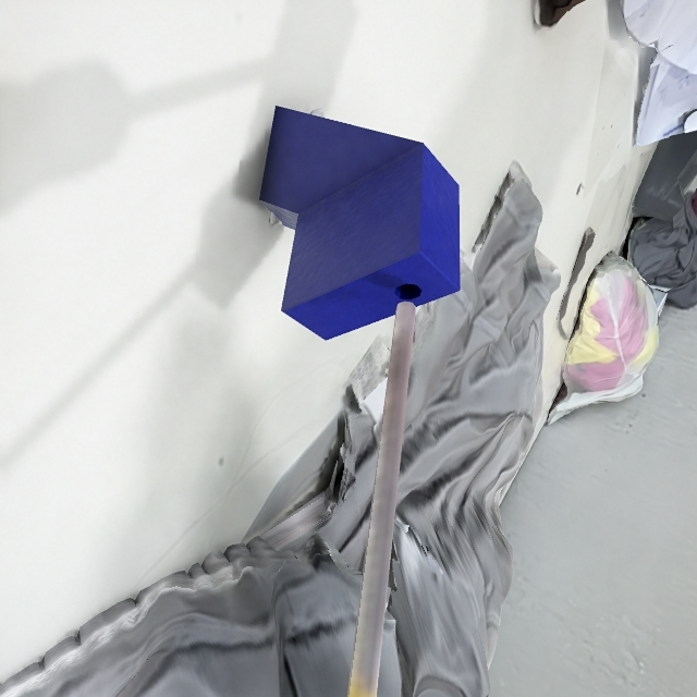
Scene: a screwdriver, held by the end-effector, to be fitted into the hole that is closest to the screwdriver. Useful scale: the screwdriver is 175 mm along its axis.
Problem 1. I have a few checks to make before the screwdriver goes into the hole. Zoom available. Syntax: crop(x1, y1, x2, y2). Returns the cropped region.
crop(320, 230, 520, 430)
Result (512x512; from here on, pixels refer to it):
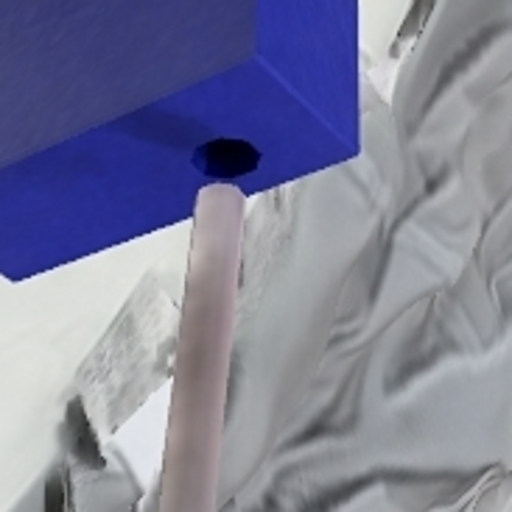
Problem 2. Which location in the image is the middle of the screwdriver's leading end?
(220, 198)
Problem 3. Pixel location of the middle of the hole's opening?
(225, 158)
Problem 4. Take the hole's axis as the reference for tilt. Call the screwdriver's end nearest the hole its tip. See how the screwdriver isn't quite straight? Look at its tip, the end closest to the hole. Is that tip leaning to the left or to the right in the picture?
Right
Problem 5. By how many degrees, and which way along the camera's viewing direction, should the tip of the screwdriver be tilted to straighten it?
5° toward the camera
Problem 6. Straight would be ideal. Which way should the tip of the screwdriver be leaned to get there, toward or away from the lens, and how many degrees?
Toward the lens, 5°
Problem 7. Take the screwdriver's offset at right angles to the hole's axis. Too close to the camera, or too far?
Too close.
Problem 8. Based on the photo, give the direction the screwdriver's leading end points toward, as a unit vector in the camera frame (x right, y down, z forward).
[0.16, -0.81, 0.56]
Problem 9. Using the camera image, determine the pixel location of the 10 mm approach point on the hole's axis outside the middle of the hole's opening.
(221, 245)
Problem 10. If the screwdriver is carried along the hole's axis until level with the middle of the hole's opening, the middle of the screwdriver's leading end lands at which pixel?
(223, 144)
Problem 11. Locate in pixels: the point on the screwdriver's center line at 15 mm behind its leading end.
(203, 330)
